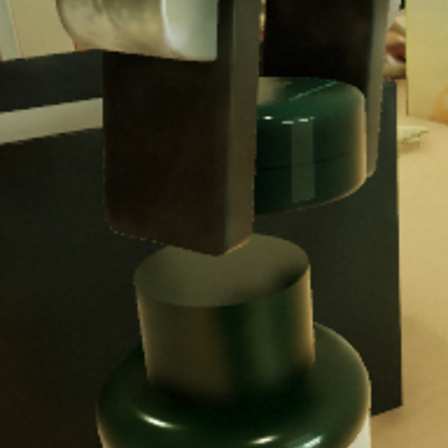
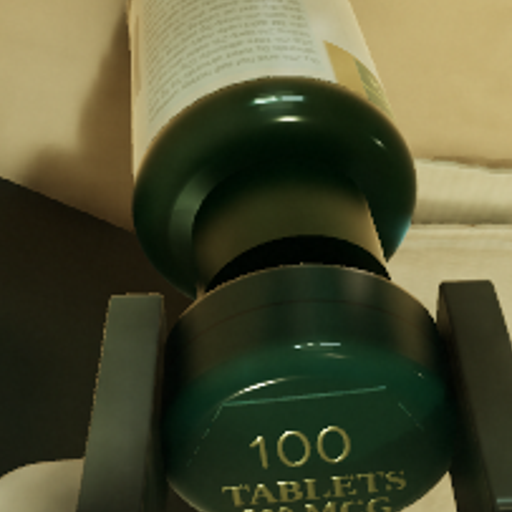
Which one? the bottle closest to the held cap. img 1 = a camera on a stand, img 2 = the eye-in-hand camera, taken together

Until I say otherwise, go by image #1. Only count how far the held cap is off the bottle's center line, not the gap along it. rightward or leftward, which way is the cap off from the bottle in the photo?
rightward
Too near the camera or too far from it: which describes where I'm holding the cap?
Too near the camera.
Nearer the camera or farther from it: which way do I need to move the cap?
Farther from it.
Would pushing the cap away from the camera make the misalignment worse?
No
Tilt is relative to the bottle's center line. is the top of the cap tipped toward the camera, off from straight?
no
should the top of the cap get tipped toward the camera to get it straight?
yes
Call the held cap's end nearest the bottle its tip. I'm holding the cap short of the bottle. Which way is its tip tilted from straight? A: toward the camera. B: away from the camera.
A
